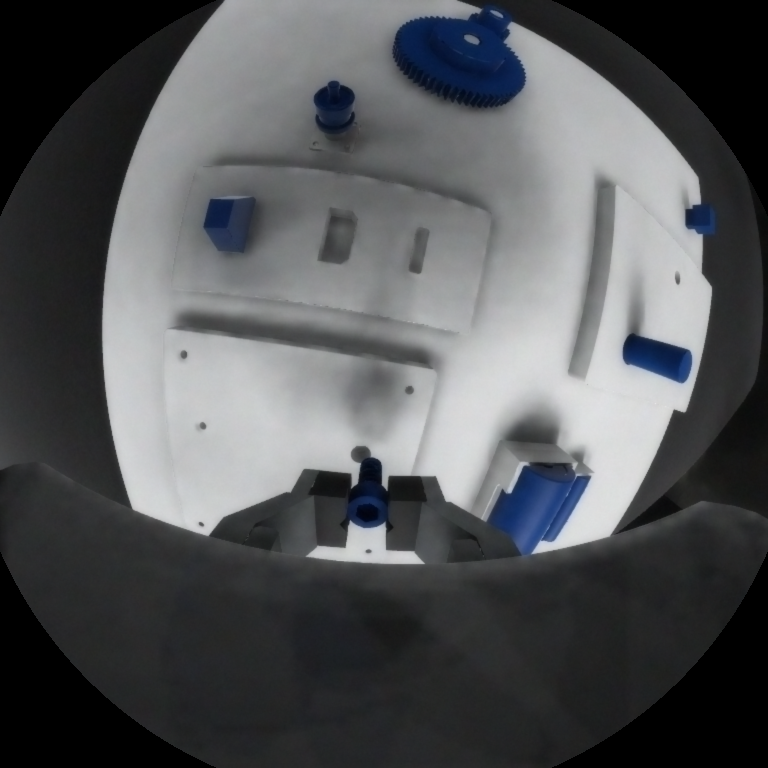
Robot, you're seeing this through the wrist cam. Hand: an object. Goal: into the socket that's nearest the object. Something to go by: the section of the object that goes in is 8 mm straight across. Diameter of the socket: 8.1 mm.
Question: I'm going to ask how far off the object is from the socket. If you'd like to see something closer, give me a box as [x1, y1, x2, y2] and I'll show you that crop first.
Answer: [310, 430, 420, 540]
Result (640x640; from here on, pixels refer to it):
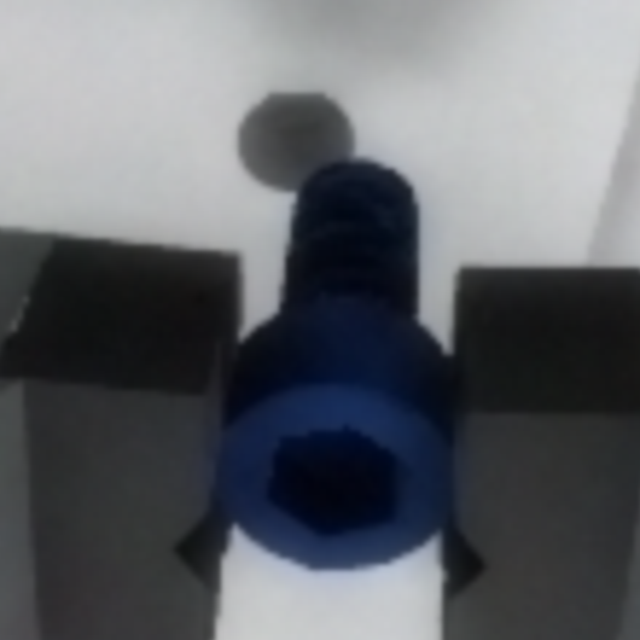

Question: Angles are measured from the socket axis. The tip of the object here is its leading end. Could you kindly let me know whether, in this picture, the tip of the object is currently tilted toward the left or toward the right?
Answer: The tip is tilted toward the right.

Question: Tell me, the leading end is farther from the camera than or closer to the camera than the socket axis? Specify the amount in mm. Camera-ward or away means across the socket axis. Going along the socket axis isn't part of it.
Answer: Closer, 0.6 mm

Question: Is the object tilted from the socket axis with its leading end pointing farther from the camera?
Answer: Yes

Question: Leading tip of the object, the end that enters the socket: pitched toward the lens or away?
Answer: Away

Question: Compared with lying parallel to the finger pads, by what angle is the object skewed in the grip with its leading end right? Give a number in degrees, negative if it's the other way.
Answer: 0
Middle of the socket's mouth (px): [296, 142]
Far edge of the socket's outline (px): [302, 191]
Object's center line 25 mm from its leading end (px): [339, 443]
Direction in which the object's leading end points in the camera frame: [0.00, -0.23, 0.97]
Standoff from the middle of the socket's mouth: 10.1 mm
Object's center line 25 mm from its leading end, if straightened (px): [396, 467]
